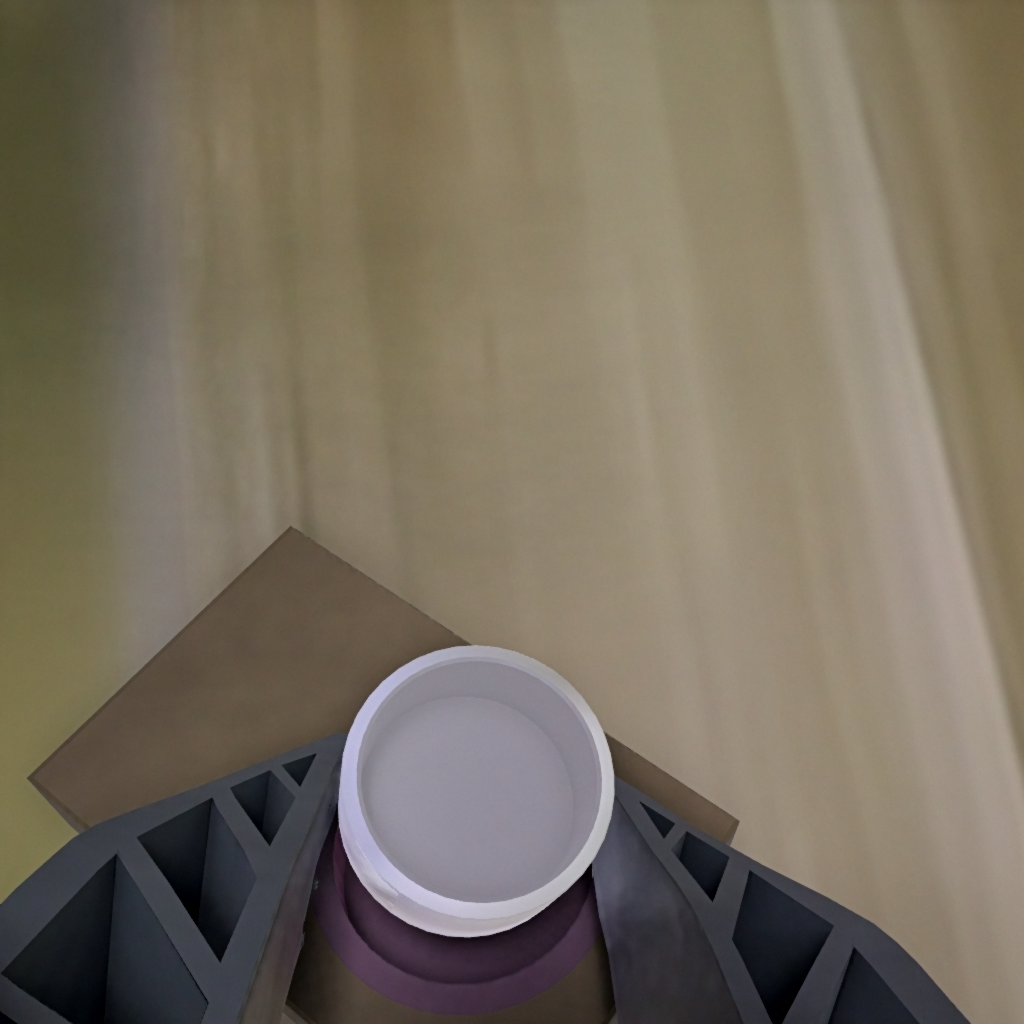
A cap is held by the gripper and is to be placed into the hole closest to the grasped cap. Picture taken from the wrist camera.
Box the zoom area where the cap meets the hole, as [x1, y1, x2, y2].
[300, 554, 770, 1024]
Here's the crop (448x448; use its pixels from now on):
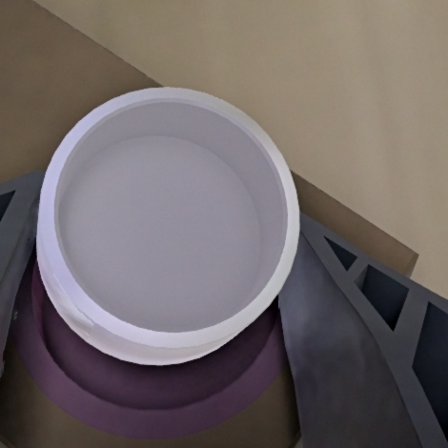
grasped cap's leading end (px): x=156, y=240
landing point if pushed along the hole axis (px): x=159, y=259
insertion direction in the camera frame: [0.02, 0.59, 0.81]

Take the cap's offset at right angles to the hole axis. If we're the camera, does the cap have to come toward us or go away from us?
toward us
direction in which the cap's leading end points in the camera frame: [-0.16, 0.46, 0.88]
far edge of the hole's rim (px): x=139, y=165

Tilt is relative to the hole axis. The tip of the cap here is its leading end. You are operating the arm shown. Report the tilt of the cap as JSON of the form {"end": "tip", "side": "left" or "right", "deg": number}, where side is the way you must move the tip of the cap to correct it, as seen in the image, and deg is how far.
{"end": "tip", "side": "right", "deg": 8.5}

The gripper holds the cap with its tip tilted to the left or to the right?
The tip is tilted to the left.
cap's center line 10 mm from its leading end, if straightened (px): x=151, y=205

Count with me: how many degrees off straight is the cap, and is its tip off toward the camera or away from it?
10.3 degrees, away from the camera.

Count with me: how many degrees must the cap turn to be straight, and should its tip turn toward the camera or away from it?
10.3 degrees, toward the camera.
